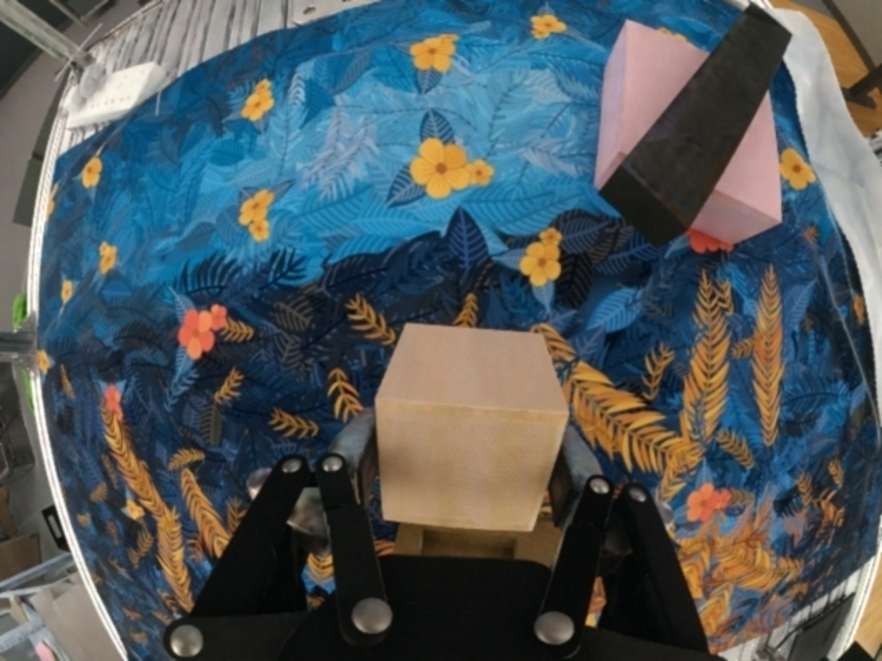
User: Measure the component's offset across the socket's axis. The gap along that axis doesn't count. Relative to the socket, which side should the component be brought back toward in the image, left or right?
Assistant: Right

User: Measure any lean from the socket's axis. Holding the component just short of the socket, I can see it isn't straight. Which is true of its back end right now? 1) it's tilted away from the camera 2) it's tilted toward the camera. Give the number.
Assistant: 2

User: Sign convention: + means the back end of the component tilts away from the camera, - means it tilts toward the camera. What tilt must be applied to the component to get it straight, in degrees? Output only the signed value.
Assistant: +2

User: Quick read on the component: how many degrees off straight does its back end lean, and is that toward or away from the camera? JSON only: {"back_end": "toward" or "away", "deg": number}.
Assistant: {"back_end": "toward", "deg": 2}

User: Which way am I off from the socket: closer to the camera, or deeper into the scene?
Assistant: Closer to the camera.
